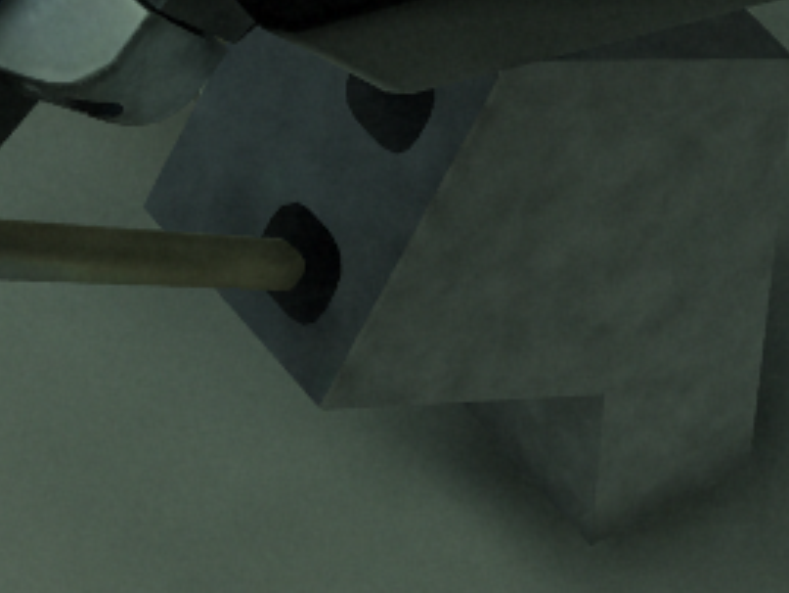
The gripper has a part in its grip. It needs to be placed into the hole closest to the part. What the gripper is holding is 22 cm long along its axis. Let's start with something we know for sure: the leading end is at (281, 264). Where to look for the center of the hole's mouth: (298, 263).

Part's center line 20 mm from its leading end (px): (177, 258)
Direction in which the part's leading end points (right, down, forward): [0.54, 0.02, 0.84]
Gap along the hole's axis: 2 mm
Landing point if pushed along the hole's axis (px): (299, 263)
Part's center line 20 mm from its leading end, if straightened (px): (127, 269)
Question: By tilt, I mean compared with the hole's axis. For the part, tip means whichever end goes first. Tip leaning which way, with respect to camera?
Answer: Away from the camera.
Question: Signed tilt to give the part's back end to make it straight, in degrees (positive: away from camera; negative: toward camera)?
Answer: +17.4°
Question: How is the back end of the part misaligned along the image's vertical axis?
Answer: Tilted up
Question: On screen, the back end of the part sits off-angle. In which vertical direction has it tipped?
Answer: Up
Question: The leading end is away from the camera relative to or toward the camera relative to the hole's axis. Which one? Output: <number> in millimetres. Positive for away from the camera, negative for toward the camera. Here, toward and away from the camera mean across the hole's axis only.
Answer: 0
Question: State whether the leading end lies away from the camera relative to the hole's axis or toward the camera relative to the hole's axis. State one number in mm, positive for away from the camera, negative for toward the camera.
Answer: 0
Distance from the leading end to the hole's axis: 0 mm
